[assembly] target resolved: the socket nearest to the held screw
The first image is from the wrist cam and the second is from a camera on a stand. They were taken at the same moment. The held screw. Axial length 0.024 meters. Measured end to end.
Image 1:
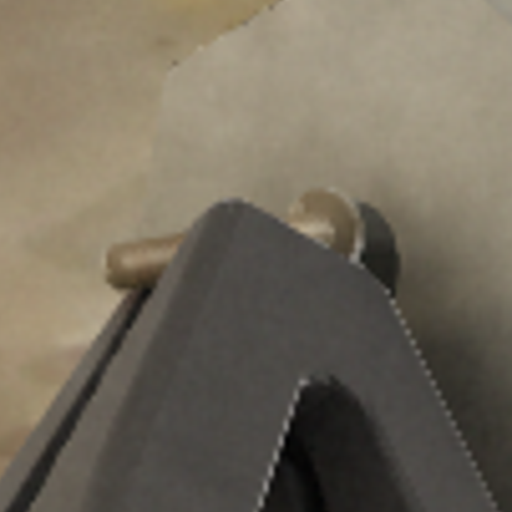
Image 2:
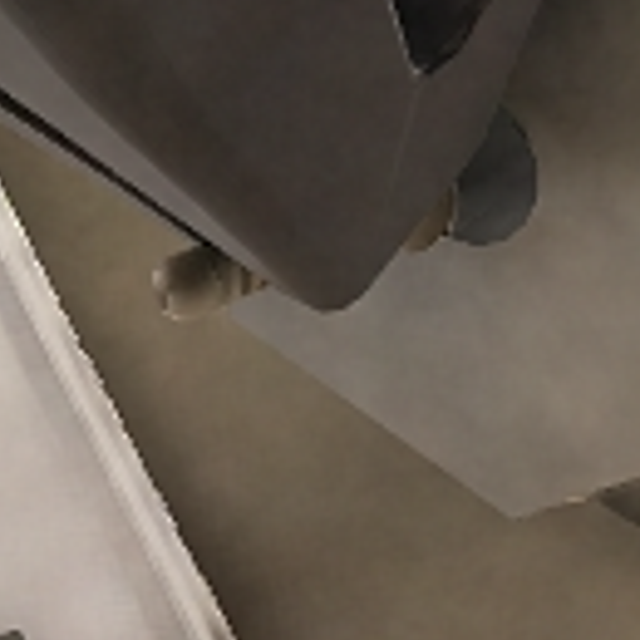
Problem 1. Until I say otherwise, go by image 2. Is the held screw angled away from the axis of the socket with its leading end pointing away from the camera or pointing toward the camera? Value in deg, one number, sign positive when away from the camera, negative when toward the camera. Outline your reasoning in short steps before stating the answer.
Leading end at (418,195)
20 mm back along its center line: (223,270)
If it were straight, that would be at (199,343)
The difference has a component of 52.4 px toward the camera
At about 12.97 px/mm, that's 52.4 / 12.97 = 4.0 mm
Its back end leans asin(4.0 / 20) = 12° that way, so its leading end points away from the camera
Answer: 12
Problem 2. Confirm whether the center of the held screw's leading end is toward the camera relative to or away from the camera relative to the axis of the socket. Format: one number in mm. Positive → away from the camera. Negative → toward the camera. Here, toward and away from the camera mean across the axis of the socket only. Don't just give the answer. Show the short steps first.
Image 2: leading end at (418,195), socket at (458,164)
Image 1: leading end at (335,230), socket at (343,271)
Let g be the gap along the axis, d the offset away from image 2's camera, and s the offset downward in image 2
s ≈ 0.2 mm
In image 2 it looks 3.1 mm out along the axis: 0.62 g + 0.79 d = 3.1
In image 1 it looks -2.9 mm across the axis (down is positive): -1.0 d - 0.03 s = -2.9
Solving: g = 1.3 mm, d = 2.9 mm
Answer: 2.9
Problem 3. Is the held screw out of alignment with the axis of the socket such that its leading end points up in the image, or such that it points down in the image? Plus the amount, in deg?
down, 6°
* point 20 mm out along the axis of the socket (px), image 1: (145,241)
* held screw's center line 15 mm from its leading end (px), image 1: (202,253)
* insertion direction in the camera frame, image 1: [0.67, 0.13, 0.73]
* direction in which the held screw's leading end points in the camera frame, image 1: [0.60, -0.08, 0.79]
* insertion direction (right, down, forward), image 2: [0.58, -0.55, 0.60]
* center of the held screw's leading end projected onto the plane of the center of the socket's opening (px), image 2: (430,187)
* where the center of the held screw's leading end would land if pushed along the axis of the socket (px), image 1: (348,232)
